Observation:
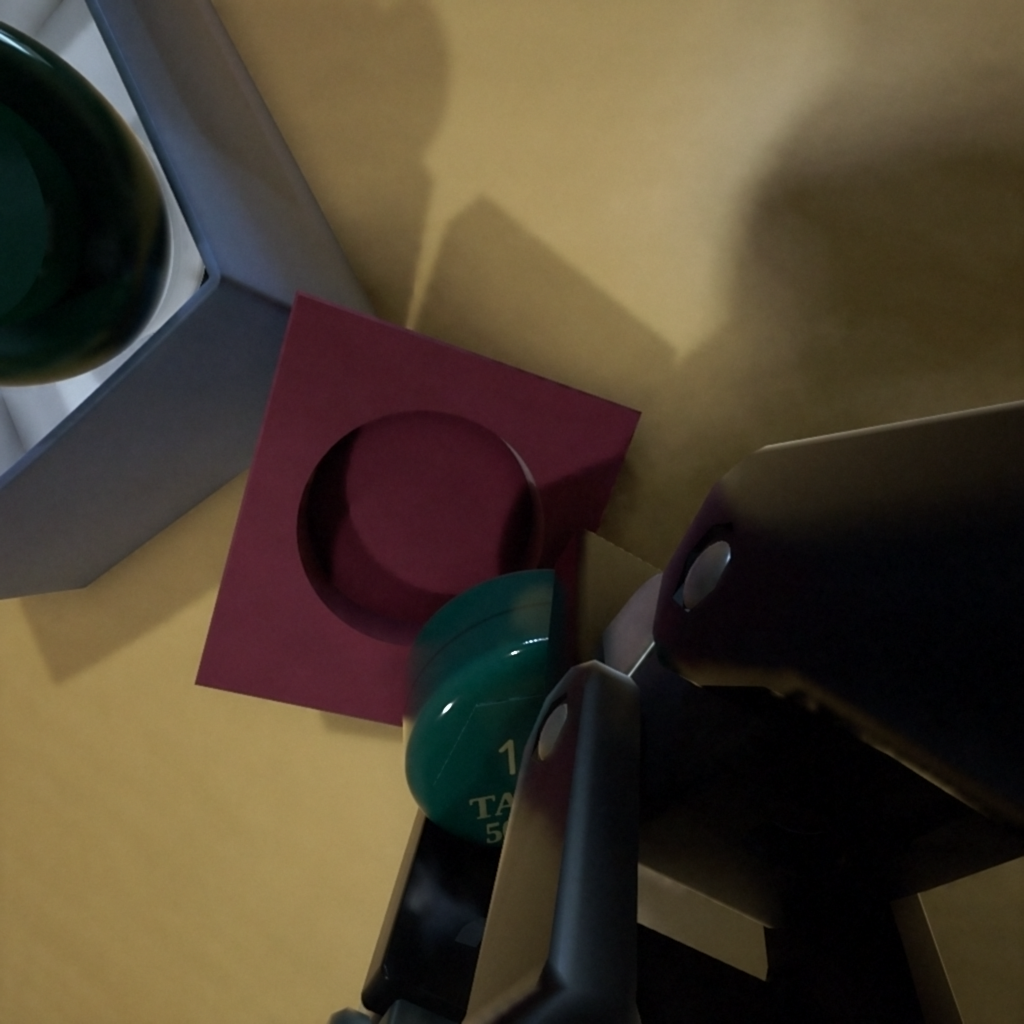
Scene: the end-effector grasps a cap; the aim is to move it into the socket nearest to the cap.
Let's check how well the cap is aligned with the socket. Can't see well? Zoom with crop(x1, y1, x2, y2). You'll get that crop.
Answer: crop(130, 350, 740, 960)
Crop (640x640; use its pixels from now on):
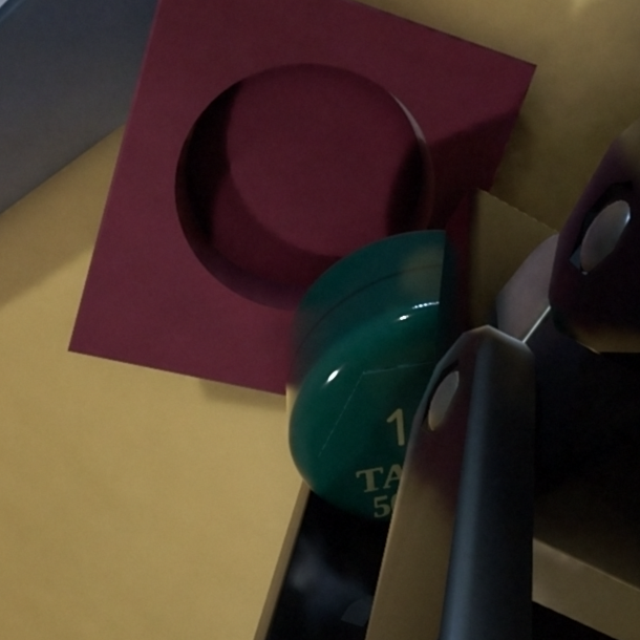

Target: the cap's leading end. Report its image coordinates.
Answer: (415, 336)

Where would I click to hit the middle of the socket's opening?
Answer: (308, 193)

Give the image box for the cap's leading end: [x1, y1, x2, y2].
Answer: [284, 226, 538, 428]

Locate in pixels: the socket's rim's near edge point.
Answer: (273, 67)

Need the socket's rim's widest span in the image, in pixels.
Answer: 260 px

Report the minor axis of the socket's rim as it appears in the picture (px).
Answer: 247 px

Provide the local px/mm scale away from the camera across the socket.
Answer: 5.9

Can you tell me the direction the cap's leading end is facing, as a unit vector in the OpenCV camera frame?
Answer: [-0.19, -0.46, 0.87]

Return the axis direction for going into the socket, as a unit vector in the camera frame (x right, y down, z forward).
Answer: [-0.16, -0.24, 0.96]

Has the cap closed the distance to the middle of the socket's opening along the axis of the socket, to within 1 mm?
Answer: no

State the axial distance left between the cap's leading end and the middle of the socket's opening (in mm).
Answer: 14.8 mm

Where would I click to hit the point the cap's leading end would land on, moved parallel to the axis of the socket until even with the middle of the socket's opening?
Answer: (400, 295)

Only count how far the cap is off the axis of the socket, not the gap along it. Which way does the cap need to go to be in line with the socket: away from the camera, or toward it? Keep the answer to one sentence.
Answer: It needs to go toward the camera.

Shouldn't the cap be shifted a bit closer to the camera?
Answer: Yes

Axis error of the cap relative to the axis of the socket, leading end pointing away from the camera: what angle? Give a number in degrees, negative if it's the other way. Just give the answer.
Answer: -13.9

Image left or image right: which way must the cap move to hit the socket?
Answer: Image left

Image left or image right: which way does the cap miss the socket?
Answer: Image right
